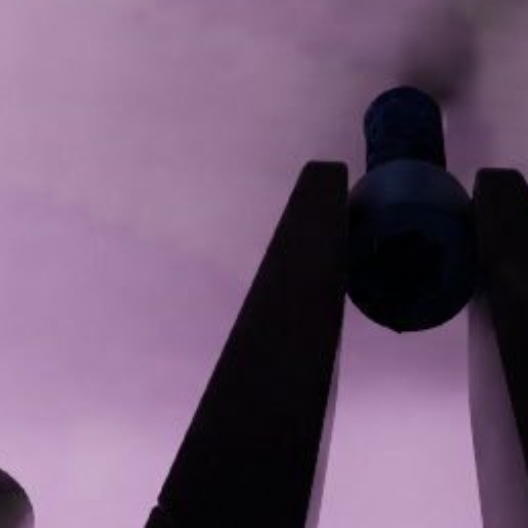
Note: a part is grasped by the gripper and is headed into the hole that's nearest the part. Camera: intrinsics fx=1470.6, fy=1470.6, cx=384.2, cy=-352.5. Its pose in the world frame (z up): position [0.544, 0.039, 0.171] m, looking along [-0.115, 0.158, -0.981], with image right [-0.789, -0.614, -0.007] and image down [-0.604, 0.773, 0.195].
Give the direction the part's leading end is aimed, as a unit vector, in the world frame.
[-0.03, 0.05, -1.00]
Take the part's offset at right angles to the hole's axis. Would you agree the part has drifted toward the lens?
Yes
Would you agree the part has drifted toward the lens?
Yes
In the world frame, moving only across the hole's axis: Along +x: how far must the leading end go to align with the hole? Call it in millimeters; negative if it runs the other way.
-2.0
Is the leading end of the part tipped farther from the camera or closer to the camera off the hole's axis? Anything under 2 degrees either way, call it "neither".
Farther
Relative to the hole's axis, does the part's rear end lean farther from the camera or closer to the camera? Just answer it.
Closer
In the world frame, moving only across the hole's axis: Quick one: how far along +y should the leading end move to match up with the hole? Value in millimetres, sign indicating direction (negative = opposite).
+2.2
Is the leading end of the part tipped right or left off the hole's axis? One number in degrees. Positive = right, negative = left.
-1
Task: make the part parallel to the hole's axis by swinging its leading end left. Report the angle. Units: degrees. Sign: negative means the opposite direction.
-1
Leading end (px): [403, 119]
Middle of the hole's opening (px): [404, 126]
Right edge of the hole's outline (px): [445, 125]
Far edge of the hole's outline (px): [405, 163]
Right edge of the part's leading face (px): [441, 119]
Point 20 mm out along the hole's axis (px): [406, 231]
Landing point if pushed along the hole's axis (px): [403, 101]
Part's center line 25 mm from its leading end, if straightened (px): [405, 258]
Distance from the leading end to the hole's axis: 3.0 mm
